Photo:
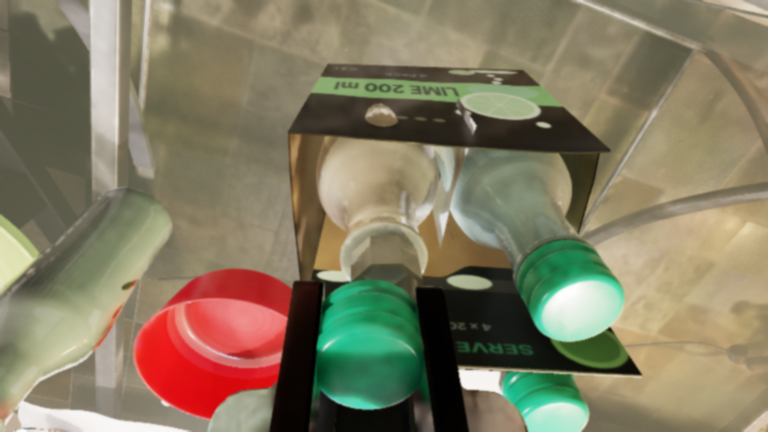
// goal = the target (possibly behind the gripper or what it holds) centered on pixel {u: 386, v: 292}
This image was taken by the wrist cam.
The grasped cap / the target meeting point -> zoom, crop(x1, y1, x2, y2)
crop(280, 222, 490, 432)
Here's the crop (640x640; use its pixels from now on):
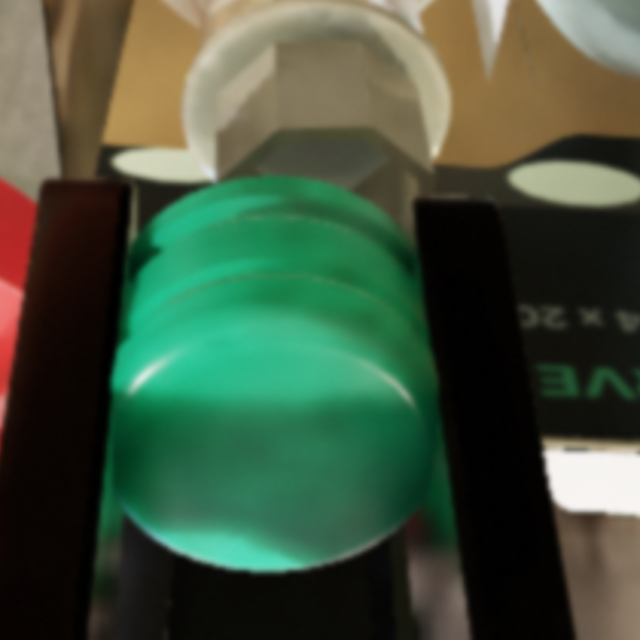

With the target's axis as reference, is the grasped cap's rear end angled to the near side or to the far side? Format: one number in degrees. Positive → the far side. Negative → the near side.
-3

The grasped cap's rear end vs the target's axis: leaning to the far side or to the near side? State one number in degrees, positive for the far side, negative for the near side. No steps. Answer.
-3
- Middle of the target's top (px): [324, 215]
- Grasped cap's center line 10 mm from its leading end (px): [272, 391]
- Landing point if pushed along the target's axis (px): [269, 218]
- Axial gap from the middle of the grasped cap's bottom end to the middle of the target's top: 10.2 mm
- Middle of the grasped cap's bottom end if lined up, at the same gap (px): [331, 297]
